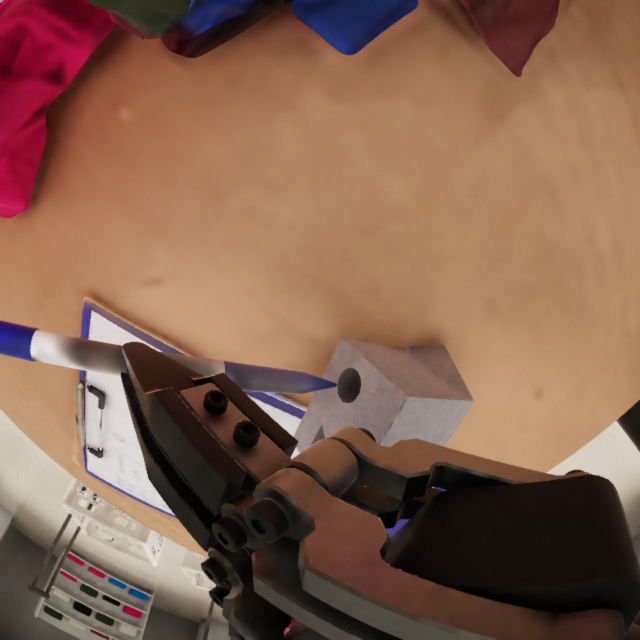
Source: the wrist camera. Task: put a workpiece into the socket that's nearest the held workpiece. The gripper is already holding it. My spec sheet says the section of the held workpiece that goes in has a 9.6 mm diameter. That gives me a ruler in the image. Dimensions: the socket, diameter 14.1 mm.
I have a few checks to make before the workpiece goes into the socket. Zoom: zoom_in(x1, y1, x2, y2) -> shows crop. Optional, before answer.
zoom_in(250, 300, 410, 460)
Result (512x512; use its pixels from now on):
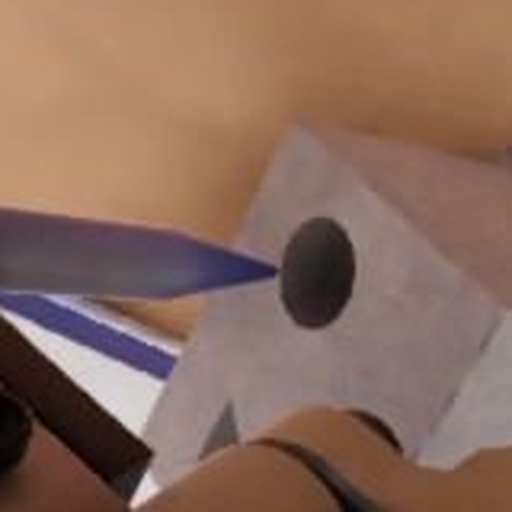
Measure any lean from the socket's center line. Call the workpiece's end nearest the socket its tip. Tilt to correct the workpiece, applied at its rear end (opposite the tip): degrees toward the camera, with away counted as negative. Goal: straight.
5°
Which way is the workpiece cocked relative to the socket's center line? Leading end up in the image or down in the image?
Up
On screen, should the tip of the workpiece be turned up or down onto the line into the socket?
down
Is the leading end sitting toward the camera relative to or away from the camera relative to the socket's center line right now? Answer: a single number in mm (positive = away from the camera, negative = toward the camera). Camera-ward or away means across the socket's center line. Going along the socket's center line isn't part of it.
6.8
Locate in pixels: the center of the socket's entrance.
(315, 273)
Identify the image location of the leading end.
(274, 272)
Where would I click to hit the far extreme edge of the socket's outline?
(279, 269)
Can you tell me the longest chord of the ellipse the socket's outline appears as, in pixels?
113
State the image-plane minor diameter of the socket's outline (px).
74
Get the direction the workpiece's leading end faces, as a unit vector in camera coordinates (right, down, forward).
[0.86, 0.16, 0.49]
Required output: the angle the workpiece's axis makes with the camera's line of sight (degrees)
56
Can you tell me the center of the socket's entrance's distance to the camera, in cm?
12.7 cm
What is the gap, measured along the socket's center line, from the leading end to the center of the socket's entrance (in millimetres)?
1.1
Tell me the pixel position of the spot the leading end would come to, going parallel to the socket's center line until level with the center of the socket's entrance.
(281, 272)
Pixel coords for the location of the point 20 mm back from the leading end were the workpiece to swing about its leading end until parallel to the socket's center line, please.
(142, 254)
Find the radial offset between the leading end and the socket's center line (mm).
6.8
